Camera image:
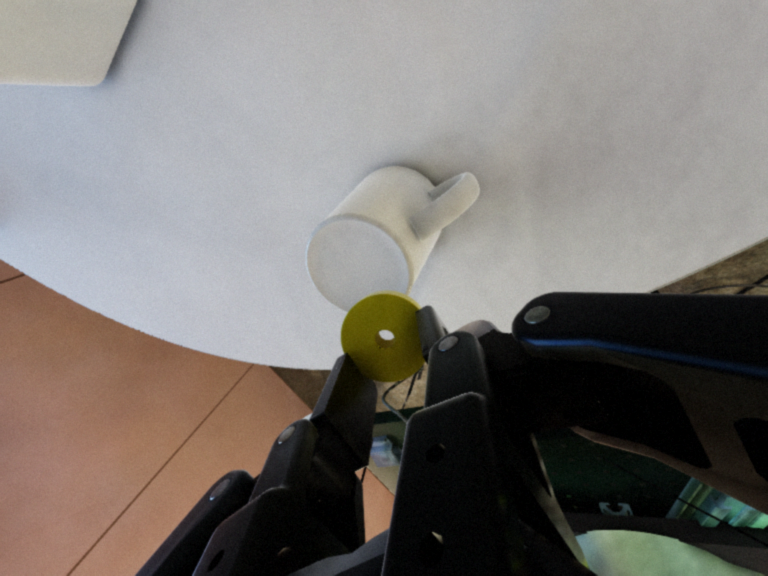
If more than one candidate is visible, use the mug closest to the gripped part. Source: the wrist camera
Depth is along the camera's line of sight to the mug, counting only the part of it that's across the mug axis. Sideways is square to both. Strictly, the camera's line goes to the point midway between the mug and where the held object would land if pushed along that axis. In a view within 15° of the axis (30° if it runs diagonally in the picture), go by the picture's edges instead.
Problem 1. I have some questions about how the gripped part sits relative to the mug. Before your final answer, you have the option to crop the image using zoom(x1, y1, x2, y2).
zoom(280, 150, 600, 470)
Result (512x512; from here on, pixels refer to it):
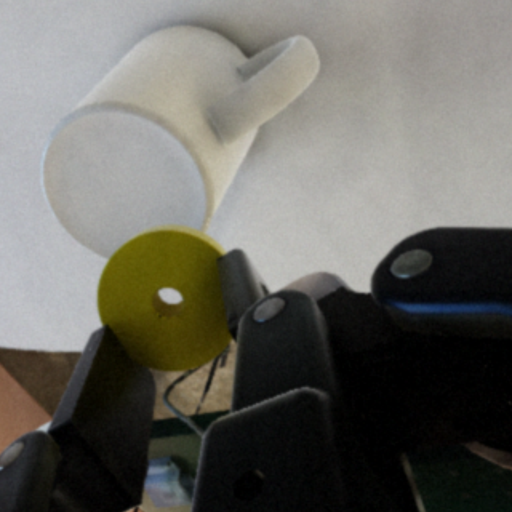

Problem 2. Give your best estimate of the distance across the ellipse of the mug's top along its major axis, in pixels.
151 px

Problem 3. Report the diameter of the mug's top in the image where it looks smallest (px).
124 px

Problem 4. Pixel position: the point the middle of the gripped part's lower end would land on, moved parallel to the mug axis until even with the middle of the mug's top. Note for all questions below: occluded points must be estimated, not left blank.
[198, 219]

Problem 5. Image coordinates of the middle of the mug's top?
[123, 193]

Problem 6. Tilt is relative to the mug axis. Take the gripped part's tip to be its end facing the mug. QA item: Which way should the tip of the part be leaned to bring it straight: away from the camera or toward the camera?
The tip should be leaned 25° toward the camera.

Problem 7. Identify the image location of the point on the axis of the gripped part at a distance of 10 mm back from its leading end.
[168, 301]

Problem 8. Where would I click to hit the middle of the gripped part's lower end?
[172, 290]

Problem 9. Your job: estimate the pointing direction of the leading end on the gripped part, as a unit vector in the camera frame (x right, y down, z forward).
[0.12, -0.13, 0.98]

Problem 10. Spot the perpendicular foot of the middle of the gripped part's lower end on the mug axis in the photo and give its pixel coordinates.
[78, 255]

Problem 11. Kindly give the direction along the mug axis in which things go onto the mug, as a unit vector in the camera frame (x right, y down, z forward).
[0.25, -0.51, 0.82]

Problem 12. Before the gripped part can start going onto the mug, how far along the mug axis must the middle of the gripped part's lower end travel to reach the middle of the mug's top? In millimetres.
37.9 mm

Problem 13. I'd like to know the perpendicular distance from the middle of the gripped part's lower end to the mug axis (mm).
27.7 mm
